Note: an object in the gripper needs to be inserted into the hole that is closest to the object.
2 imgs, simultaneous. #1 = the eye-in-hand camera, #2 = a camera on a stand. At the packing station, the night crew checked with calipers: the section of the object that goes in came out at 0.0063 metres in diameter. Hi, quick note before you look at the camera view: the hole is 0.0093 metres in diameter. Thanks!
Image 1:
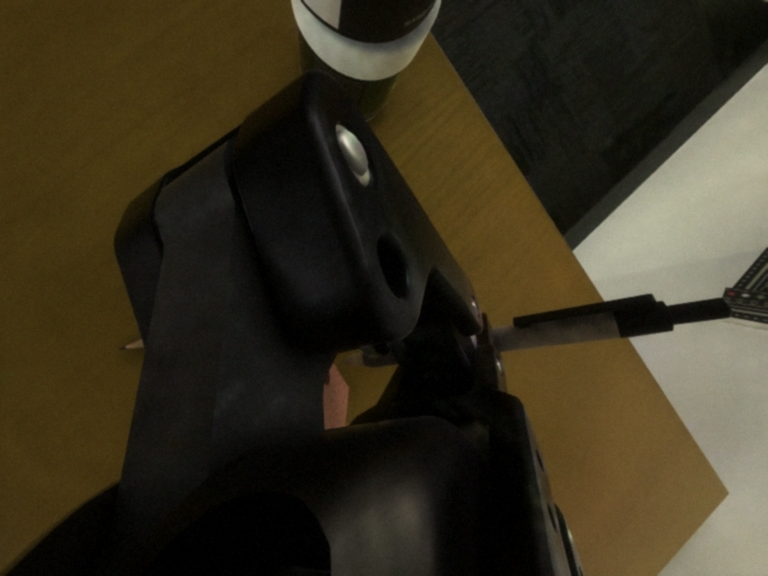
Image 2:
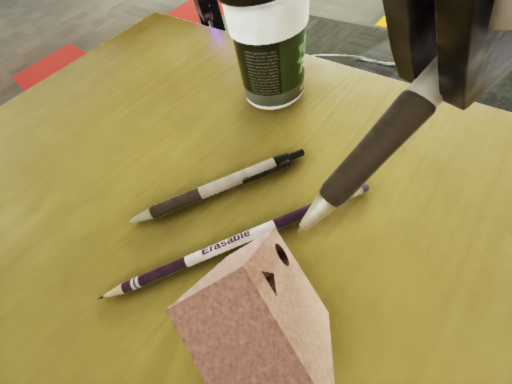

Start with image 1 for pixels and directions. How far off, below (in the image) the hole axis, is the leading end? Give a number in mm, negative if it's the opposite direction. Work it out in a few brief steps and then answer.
Leading end at [340, 361], hole at [326, 375]
Gap along the axis ≈ 8.8 mm
Pushed straight in, it lands at [325, 364]
Its miss has a component of 11.7 px toward the top of the picture
Scale that way ≈ 1.94 px/mm
Offset = 11.7 / 1.94 = 6.0 mm
So: -6.0

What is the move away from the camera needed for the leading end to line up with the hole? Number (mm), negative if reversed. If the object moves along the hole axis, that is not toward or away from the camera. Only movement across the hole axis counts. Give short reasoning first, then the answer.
Image 1: leading end at [340, 361], hole at [326, 375]
Image 2: leading end at [298, 232], hole at [282, 254]
Let g be the gap along the axis, d the offset away from image 1's camera, and s the offset downward in image 1
s ≈ -6.0 mm
In image 1 it looks 8.2 mm out along the axis: 0.92 g + 0.39 d + 0.01 s = 8.2
In image 2 it looks -4.4 mm across the axis (down is positive): 0.66 d + 0.76 s = -4.4
Solving: g = 8.9 mm, d = 0.2 mm
So: -0.2

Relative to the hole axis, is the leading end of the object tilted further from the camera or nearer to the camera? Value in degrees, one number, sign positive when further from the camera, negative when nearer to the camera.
+24

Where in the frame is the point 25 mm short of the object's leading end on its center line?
[378, 356]

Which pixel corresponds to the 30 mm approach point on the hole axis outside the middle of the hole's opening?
[381, 366]

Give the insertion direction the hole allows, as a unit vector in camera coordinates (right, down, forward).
[-0.97, 0.20, 0.16]

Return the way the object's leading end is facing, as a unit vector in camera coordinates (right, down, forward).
[-0.80, 0.24, 0.55]

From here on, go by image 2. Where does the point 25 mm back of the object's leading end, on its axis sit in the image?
[341, 184]

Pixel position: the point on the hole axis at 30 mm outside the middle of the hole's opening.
[354, 214]

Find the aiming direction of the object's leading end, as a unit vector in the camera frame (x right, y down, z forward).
[-0.50, 0.73, 0.46]

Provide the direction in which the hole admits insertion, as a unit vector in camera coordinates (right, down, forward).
[-0.81, 0.53, 0.25]

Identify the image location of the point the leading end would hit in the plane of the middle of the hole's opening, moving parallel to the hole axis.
[279, 243]
